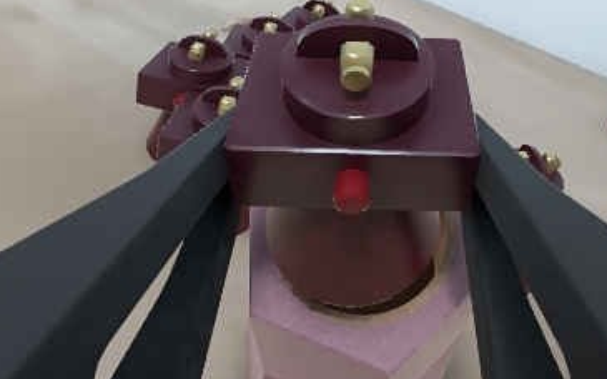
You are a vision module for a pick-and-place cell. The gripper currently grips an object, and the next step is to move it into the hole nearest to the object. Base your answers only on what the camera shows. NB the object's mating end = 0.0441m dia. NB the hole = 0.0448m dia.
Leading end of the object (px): (353, 215)
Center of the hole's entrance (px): (364, 222)
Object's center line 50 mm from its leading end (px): (357, 75)
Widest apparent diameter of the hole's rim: 167 px
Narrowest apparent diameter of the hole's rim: 165 px
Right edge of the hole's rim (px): (447, 228)
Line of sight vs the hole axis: 26 deg
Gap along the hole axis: 7.6 mm
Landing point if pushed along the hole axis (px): (352, 229)

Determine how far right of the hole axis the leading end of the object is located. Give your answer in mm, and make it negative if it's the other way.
-3.0

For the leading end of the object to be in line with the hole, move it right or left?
Right

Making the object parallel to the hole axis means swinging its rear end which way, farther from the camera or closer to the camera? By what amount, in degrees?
Closer, 5 deg

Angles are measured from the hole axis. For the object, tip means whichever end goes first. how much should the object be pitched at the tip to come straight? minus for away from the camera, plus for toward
-5°

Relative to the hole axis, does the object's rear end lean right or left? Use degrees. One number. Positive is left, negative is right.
1

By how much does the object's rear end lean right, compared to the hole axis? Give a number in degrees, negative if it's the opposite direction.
-1

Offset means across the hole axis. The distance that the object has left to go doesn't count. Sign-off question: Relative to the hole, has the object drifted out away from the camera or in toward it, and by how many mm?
In toward the camera, 2.3 mm

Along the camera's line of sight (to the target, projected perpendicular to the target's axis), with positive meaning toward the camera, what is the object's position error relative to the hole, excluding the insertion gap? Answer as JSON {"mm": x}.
{"mm": 2.3}
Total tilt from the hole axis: 5 deg
